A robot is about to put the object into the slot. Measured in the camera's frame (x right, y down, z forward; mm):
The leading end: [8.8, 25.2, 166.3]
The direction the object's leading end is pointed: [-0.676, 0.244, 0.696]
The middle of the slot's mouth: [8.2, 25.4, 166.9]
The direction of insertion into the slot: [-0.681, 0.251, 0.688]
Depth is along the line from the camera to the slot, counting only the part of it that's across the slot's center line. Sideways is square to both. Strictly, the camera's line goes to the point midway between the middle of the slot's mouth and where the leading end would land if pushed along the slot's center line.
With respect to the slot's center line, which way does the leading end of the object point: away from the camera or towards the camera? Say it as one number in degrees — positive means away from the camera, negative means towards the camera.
1
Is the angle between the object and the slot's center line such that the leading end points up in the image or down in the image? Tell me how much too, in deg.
0°
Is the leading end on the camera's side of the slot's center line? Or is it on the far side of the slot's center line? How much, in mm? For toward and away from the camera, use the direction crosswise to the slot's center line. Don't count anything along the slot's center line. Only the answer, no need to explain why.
0.0 mm
